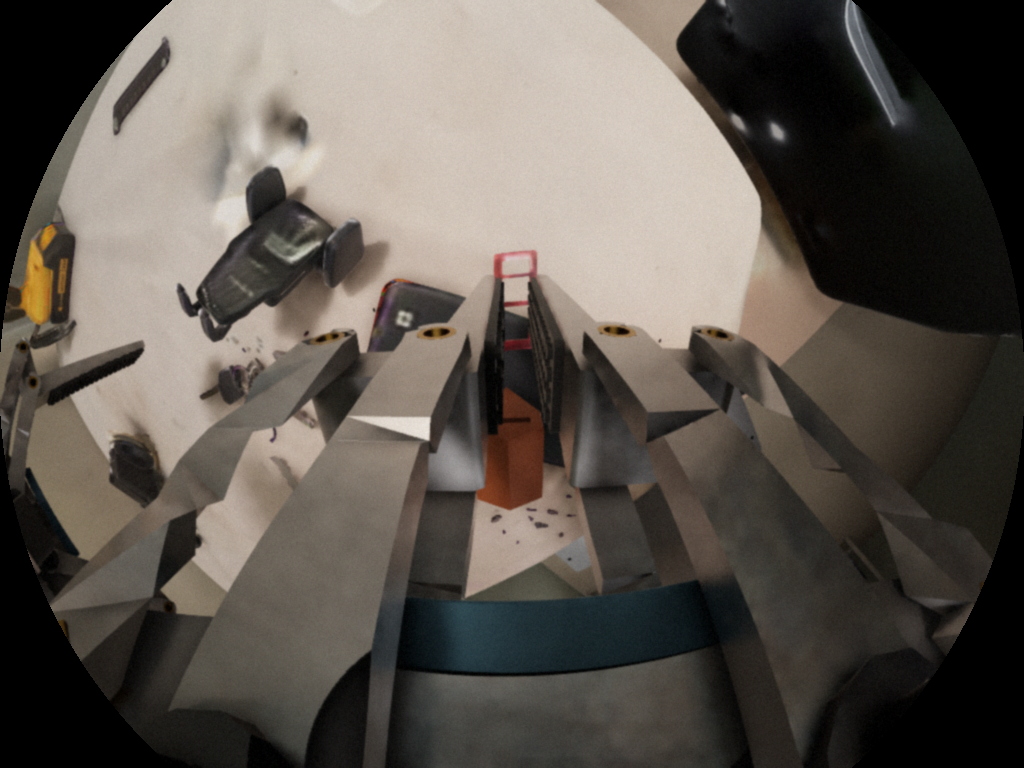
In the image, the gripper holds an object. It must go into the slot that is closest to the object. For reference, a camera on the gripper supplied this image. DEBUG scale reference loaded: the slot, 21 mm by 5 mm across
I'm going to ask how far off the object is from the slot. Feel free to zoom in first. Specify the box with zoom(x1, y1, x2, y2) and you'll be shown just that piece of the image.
zoom(370, 220, 620, 470)
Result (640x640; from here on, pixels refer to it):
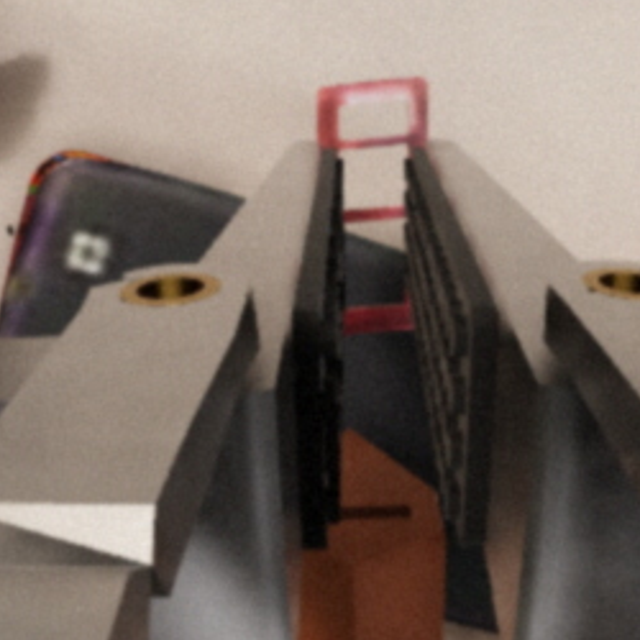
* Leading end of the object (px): [372, 332]
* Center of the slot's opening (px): [351, 512]
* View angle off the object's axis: 68 deg
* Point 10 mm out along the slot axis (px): [350, 460]
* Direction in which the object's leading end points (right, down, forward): [0.03, 0.88, 0.46]
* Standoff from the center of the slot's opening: 3.40 cm
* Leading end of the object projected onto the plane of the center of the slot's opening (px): [375, 527]
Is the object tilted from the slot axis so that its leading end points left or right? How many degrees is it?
Right, 1 deg
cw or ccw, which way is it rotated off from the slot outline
ccw
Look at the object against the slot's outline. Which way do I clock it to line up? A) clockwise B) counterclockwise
A
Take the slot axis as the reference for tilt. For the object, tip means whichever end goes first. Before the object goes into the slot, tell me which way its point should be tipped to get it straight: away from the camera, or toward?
Toward
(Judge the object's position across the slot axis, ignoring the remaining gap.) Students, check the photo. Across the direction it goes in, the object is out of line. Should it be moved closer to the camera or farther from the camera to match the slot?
Farther
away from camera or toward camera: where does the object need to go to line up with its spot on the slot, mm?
away from camera, 5.9 mm
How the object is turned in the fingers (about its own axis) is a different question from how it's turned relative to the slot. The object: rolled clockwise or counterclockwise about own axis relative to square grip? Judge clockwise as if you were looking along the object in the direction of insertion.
Counterclockwise
